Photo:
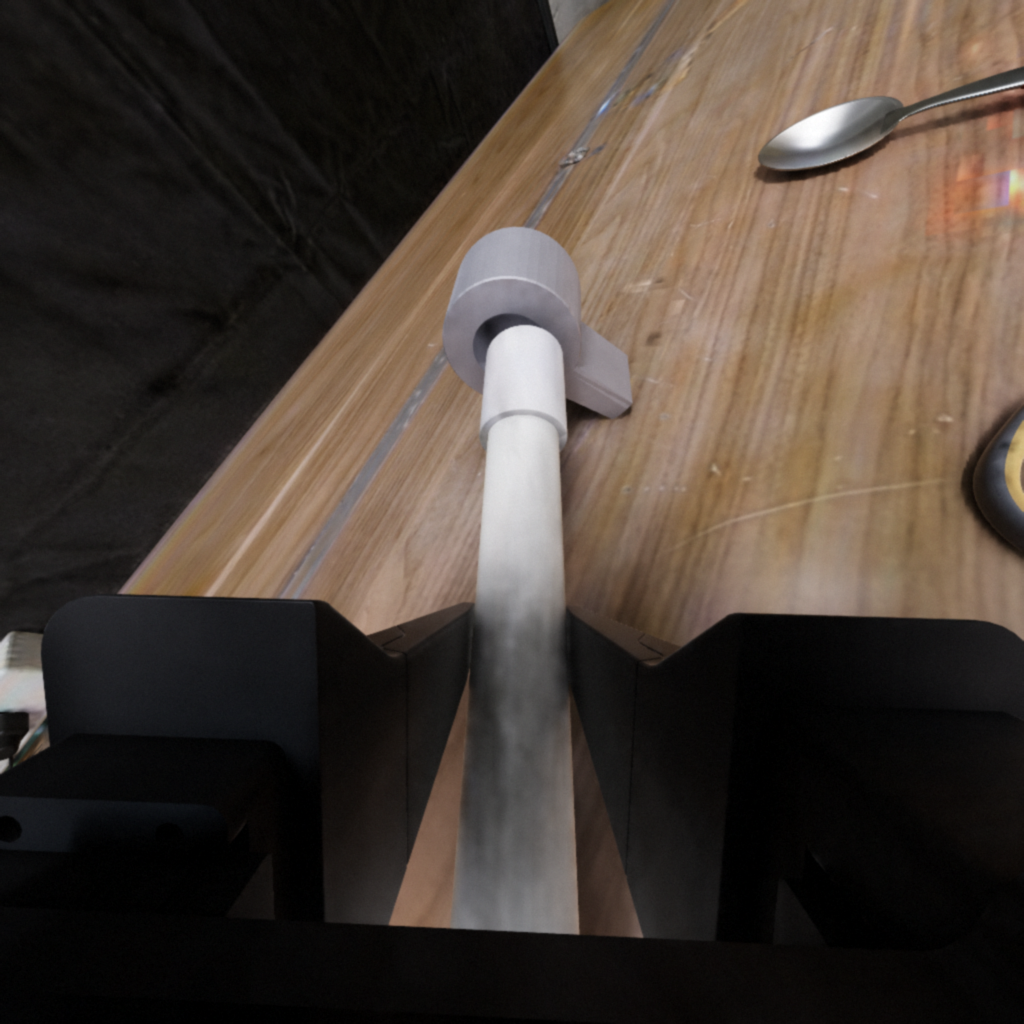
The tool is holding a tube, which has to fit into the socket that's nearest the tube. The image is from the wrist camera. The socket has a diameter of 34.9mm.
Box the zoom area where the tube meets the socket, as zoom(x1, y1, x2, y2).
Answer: zoom(310, 220, 720, 630)
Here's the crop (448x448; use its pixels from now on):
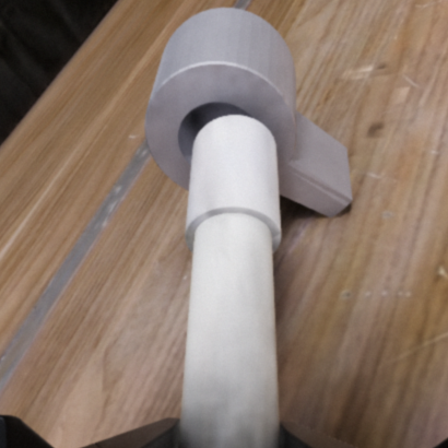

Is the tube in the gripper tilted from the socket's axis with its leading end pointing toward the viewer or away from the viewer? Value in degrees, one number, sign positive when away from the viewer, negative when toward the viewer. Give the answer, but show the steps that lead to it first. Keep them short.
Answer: Leading end at (234, 153)
50 mm back along its center line: (232, 254)
If it were straight, that would be at (224, 252)
The difference has a component of 0.9 px away from the viewer
At about 1.81 px/mm, that's 0.9 / 1.81 = 0.5 mm
Its rear end leans asin(0.5 / 50) = 1° that way, so its leading end points toward the viewer
Answer: -1

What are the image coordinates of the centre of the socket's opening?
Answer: (219, 143)

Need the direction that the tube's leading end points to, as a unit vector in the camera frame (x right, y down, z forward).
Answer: [0.03, -0.89, 0.45]

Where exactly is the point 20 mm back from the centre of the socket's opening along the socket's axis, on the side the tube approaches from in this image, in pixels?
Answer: (215, 177)

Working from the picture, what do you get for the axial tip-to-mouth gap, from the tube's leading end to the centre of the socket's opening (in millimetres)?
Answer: 6.1 mm

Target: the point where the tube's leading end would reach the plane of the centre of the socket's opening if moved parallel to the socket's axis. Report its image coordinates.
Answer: (235, 143)

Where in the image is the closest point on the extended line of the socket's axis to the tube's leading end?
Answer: (218, 153)
